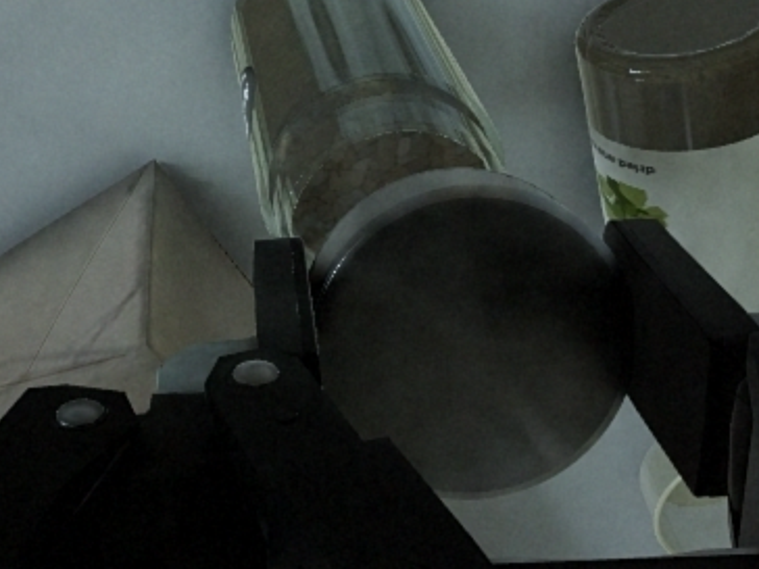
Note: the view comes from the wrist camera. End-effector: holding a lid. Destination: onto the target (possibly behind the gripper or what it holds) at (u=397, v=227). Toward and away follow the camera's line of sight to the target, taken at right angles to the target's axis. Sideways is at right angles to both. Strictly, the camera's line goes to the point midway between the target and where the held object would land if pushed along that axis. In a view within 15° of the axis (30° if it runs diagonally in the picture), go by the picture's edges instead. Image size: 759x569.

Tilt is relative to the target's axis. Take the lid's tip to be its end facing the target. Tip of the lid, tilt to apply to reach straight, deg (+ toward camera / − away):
19°
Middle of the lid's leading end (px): [454, 319]
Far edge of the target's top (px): [432, 316]
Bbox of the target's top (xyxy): [280, 122, 515, 323]
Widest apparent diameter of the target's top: 238 px
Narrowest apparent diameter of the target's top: 195 px
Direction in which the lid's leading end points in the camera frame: [0.01, -0.18, 0.98]
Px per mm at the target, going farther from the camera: 5.1
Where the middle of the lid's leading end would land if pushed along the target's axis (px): [416, 224]
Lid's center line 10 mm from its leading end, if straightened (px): [471, 362]
